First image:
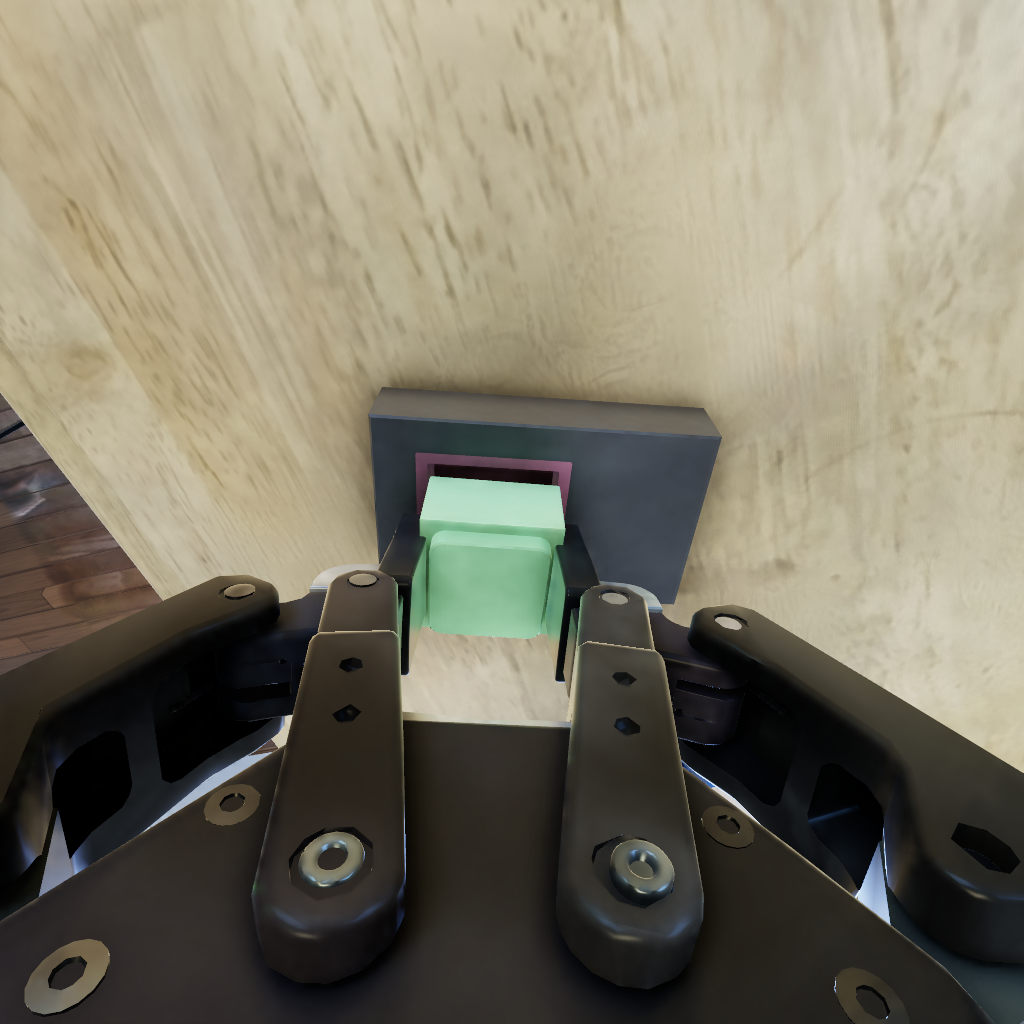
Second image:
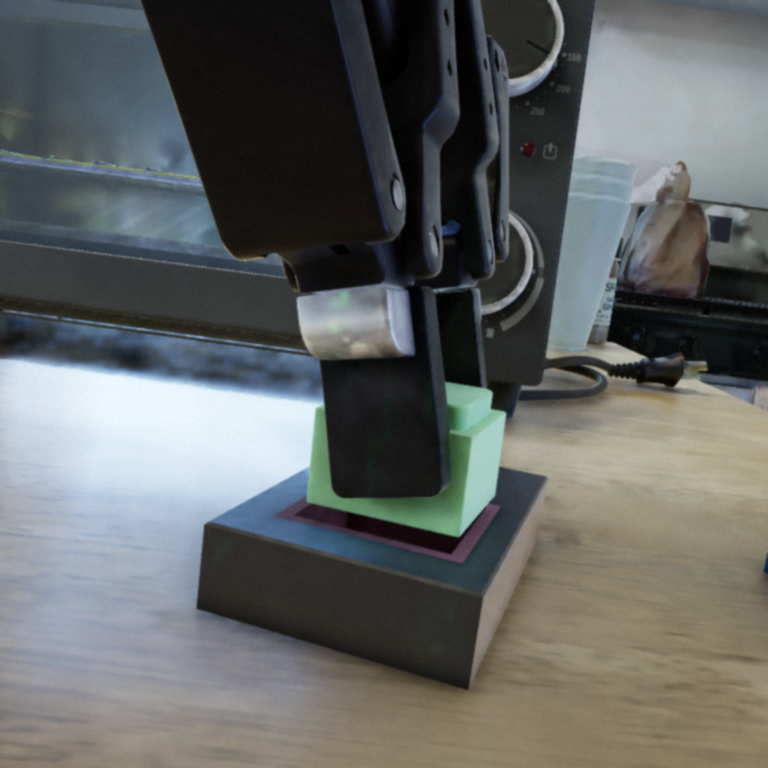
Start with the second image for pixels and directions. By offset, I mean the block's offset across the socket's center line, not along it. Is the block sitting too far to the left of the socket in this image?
No
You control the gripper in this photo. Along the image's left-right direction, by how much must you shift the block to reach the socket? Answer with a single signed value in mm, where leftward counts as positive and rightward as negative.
+1.7 mm
